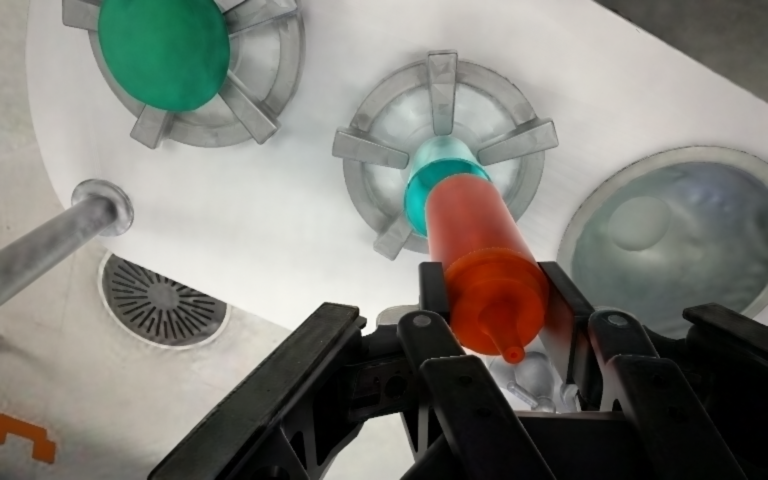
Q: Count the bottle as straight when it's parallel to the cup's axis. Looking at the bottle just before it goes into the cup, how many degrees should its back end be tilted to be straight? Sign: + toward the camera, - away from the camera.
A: +1.6°

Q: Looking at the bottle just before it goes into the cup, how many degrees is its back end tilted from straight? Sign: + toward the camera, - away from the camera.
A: -1.6°

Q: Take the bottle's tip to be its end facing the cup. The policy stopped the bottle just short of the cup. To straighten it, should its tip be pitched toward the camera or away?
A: Its tip should be pitched away from the camera.

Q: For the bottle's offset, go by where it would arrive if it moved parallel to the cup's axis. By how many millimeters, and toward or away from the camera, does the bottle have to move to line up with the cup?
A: 9.3 mm away from the camera.

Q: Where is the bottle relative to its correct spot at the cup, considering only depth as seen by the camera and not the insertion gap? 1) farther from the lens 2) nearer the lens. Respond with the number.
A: 2

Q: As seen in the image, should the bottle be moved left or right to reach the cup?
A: Left

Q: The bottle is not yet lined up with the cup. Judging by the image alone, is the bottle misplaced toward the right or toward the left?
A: Toward the right
